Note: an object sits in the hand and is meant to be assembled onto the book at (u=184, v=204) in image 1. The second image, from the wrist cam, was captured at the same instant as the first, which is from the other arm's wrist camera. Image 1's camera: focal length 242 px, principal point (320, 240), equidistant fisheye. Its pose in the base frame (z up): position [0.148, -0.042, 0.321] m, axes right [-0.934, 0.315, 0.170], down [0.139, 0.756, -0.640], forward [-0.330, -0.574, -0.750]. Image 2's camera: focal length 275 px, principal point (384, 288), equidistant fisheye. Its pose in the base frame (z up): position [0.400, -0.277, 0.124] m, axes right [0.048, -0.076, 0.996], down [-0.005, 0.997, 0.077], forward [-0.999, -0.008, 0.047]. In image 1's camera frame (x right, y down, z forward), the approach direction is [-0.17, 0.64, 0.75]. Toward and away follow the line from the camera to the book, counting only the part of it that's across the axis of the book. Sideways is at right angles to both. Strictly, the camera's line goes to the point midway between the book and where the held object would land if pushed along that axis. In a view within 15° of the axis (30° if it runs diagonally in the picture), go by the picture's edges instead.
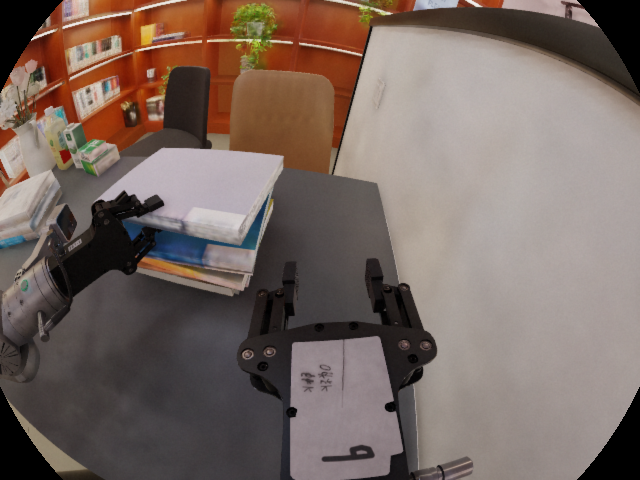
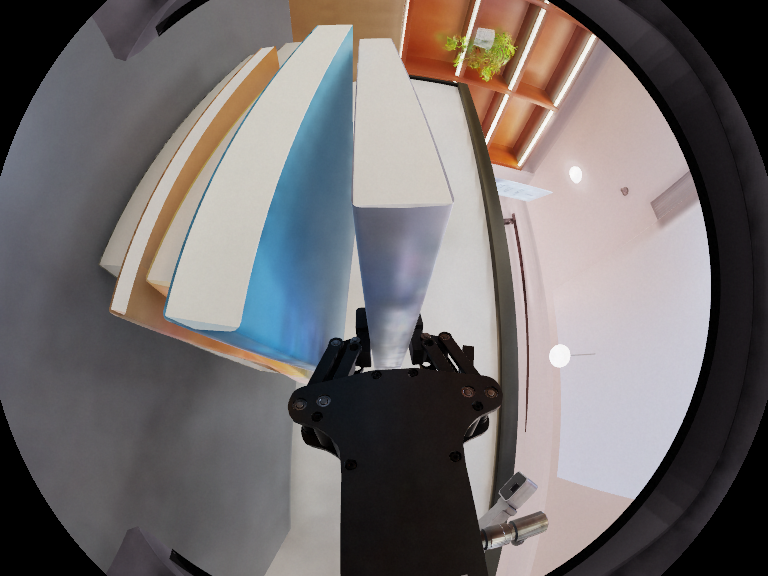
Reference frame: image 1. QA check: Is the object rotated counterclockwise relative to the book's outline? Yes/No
No
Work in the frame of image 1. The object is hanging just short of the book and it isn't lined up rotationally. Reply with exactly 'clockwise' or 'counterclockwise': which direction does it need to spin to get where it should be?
counterclockwise
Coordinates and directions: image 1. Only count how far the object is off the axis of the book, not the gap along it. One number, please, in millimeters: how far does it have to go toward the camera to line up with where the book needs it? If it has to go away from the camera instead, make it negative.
+8 mm
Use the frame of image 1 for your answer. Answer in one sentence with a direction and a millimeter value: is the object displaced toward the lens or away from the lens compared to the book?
It is displaced 8 mm away from the lens.
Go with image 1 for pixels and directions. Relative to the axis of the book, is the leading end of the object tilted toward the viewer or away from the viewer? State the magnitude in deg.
7 degrees toward
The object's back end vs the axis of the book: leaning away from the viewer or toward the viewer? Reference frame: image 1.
Away
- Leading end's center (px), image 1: (188, 188)
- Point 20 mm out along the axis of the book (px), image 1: (181, 193)
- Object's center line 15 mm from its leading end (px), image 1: (186, 178)
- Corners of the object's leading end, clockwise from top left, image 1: (98, 216), (164, 158), (283, 168), (240, 246)
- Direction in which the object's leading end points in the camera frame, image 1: [-0.11, 0.73, 0.68]
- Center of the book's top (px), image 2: (339, 243)
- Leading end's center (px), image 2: (366, 232)
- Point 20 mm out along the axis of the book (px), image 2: (369, 245)
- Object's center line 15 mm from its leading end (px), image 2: (388, 231)
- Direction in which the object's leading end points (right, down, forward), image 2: [-1.00, 0.05, -0.03]
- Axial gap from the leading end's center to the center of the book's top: 17 mm
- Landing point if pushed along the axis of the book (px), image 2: (342, 230)
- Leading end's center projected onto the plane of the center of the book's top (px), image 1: (191, 198)
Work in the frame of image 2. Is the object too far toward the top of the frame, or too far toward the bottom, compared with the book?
Too far toward the top
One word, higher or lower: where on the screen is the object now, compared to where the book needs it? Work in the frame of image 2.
higher
